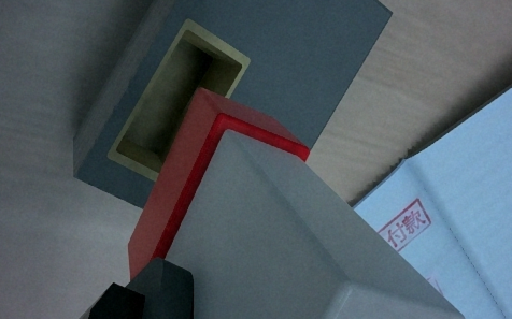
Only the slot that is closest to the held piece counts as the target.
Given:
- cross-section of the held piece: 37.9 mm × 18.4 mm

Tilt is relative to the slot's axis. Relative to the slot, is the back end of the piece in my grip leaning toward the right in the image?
No
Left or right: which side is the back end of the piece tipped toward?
Left
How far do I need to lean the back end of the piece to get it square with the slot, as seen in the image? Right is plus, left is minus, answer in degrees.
3.7°
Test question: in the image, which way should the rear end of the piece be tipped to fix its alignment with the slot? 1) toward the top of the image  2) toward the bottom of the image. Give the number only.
1
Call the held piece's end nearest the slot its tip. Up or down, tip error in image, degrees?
Up 5.3°
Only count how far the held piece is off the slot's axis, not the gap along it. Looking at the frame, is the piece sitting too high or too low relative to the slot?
Too low
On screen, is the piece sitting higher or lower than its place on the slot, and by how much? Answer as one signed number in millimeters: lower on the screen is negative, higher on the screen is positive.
-10.0 mm
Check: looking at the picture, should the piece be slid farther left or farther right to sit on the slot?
Farther right
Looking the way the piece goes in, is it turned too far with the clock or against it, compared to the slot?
Against it
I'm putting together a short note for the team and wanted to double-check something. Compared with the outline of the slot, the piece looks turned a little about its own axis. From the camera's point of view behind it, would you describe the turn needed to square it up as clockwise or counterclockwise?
Clockwise
